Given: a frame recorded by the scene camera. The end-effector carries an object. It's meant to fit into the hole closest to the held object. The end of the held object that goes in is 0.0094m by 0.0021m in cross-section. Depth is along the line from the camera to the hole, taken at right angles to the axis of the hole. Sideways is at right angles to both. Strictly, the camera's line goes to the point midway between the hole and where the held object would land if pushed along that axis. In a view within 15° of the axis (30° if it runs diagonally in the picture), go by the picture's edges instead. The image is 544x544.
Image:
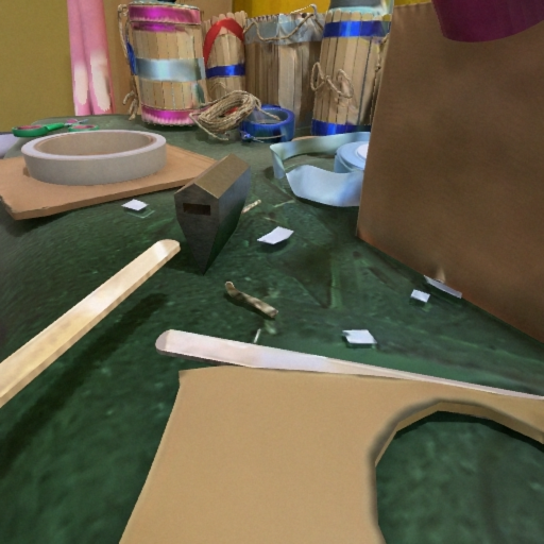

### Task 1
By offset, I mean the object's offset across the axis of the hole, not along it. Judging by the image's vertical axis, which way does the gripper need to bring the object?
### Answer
Up
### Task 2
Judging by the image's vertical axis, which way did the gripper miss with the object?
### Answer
Down
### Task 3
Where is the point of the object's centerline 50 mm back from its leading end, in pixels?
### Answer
[60, 333]
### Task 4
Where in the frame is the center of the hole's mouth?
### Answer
[196, 209]
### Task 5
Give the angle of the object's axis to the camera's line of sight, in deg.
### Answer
46.2°
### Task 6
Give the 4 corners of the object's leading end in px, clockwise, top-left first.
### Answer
[163, 238], [181, 241], [182, 246], [164, 243]
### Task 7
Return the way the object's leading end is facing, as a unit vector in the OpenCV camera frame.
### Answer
[0.35, -0.52, 0.77]
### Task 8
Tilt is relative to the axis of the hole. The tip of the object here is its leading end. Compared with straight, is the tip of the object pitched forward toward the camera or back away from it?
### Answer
The tip is pitched forward toward the camera.
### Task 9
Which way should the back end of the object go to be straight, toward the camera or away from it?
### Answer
Toward the camera, by 8.3°.
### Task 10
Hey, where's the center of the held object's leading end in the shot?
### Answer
[173, 242]
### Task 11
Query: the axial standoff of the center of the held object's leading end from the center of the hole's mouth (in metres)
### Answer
0.0200 m
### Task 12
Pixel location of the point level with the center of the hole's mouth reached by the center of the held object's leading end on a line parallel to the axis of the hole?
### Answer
[194, 220]
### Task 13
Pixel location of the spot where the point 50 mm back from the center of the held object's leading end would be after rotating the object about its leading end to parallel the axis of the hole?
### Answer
[84, 332]
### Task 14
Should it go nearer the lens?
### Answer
Yes
